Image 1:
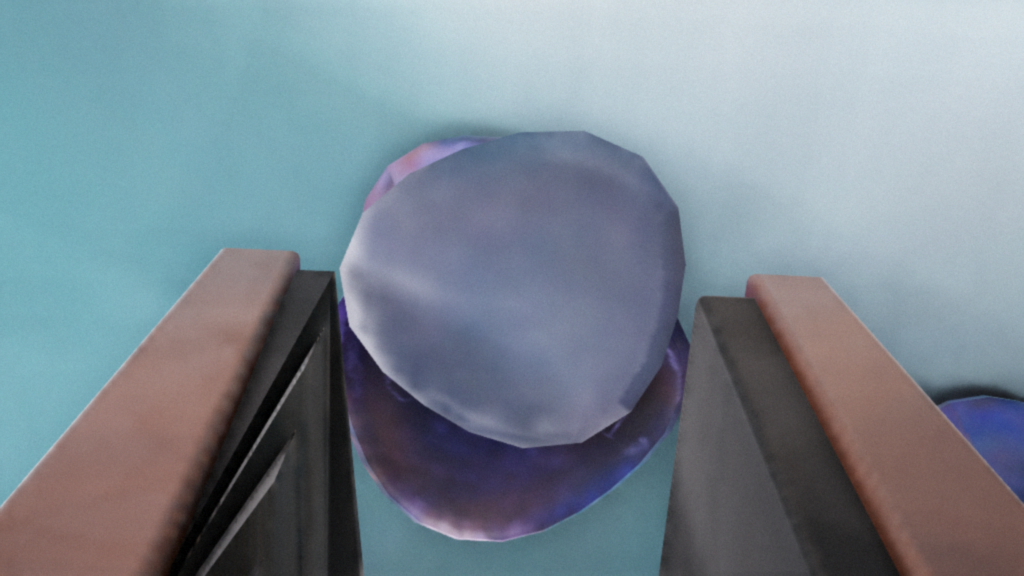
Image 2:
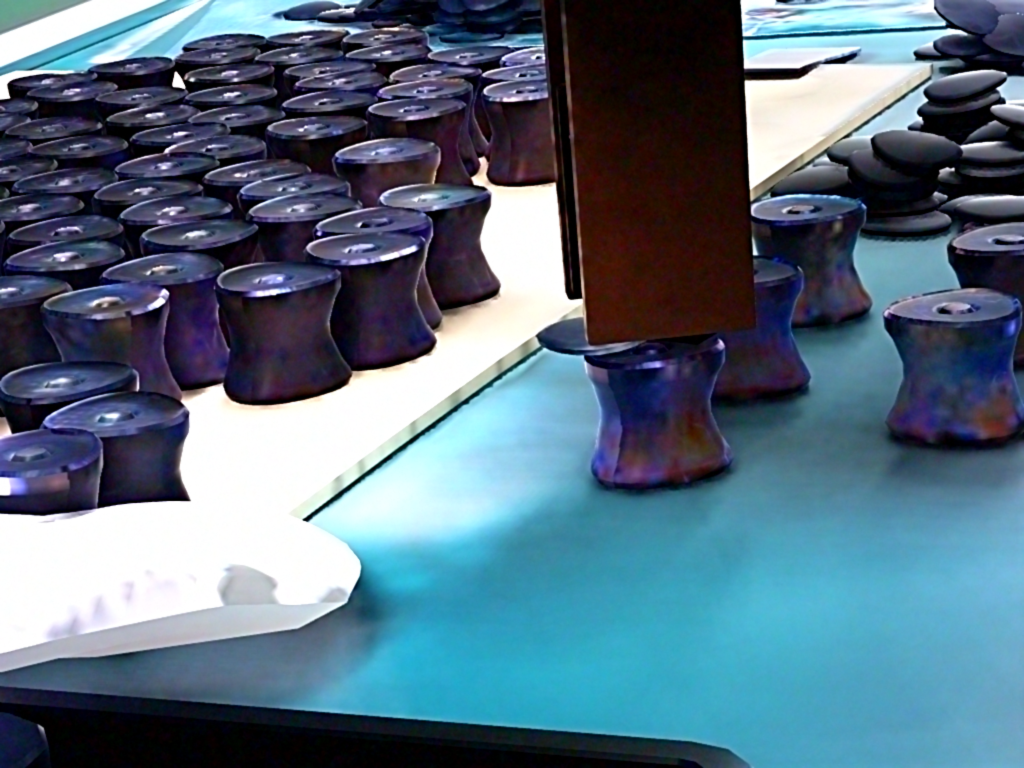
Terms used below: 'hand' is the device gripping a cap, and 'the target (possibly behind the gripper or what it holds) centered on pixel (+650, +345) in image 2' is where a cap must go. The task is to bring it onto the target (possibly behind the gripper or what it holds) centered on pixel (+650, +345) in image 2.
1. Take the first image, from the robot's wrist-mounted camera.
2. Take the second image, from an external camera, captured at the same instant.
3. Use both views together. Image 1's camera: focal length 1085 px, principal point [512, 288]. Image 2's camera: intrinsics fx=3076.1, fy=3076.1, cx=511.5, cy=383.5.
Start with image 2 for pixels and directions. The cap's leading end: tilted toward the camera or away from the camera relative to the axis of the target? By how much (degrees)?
0.1 degrees away
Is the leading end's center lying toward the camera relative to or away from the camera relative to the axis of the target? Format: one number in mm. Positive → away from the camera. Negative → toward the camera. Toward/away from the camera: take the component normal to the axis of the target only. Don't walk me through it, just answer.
0
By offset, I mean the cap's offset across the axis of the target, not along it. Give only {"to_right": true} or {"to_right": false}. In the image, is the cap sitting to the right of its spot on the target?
{"to_right": false}
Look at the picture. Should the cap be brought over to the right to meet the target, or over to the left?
right
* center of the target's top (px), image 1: [503, 395]
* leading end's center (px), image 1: [521, 288]
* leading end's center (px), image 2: [597, 338]
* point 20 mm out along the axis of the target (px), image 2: [641, 226]
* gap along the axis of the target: 2 mm
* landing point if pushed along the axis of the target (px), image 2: [598, 349]
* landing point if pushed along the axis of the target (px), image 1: [520, 275]
